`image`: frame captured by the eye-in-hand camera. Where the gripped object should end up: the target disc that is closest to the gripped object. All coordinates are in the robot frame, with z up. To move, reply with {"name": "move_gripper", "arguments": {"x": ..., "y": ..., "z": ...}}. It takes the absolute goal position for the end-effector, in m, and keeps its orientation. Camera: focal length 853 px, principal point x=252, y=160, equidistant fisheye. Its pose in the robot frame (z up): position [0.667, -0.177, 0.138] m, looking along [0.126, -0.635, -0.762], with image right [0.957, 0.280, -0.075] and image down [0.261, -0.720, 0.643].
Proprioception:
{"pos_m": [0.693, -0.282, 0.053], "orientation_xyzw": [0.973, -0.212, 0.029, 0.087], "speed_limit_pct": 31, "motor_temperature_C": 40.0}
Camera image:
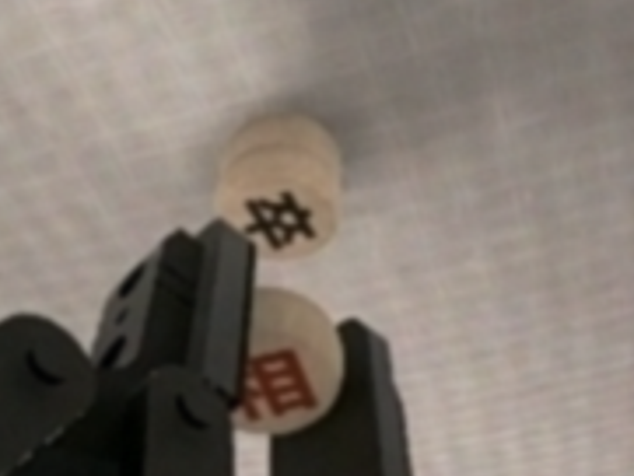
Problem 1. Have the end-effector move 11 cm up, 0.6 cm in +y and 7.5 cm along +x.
{"name": "move_gripper", "arguments": {"x": 0.768, "y": -0.276, "z": 0.163}}
